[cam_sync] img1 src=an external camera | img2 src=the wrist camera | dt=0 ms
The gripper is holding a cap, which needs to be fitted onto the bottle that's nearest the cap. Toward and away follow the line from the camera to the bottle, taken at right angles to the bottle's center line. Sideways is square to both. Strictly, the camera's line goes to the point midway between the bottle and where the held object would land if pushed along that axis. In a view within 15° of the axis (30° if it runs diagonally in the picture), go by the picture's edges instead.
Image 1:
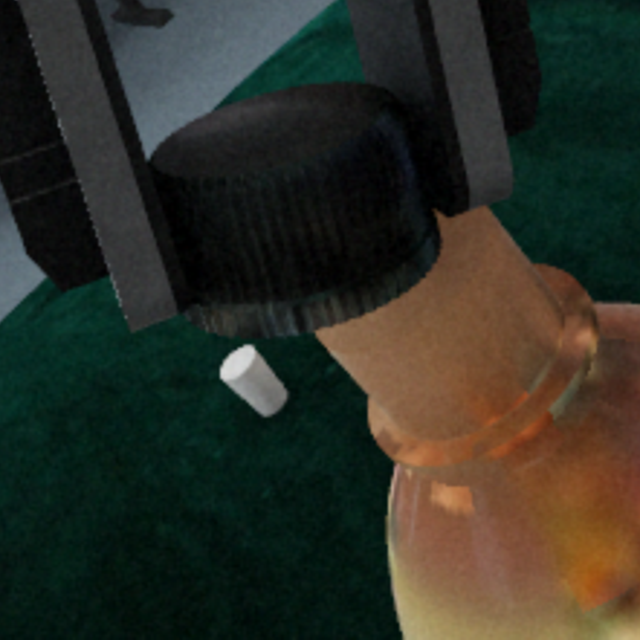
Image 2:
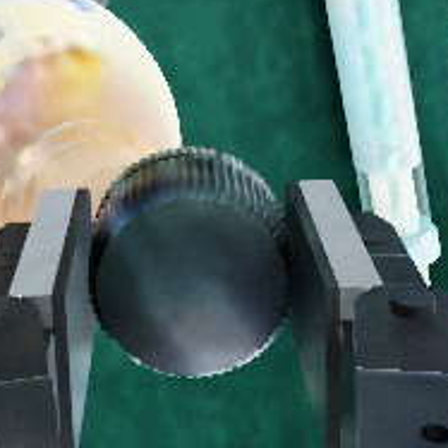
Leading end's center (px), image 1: (308, 267)
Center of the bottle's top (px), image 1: (399, 268)
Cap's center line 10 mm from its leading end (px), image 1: (286, 185)
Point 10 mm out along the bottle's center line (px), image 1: (349, 208)
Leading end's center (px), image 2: (188, 238)
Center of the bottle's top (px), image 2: (121, 239)
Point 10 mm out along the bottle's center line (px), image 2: (145, 263)
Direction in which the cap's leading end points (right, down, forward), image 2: [0.02, -0.20, 0.98]
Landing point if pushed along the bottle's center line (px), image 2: (166, 218)
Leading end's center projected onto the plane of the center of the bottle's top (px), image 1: (354, 319)

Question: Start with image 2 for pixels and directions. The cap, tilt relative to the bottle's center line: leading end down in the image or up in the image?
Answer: Up

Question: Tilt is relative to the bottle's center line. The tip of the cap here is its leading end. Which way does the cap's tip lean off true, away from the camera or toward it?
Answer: Away

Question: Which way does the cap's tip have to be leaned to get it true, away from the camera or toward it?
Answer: Toward

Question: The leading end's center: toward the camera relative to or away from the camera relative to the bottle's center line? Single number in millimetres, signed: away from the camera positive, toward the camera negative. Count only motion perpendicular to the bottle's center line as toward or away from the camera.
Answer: 4

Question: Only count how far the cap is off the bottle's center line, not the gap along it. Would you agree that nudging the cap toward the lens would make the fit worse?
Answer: No

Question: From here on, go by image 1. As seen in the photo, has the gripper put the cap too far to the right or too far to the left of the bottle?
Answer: It has put it too far to the left.

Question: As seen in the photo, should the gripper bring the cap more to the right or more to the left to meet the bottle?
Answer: It should bring it more to the right.

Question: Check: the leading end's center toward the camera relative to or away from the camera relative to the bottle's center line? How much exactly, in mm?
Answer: 2 mm toward

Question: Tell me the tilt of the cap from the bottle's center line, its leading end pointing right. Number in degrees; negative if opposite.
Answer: -23

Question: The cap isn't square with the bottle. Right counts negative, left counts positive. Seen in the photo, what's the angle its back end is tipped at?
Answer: -23°
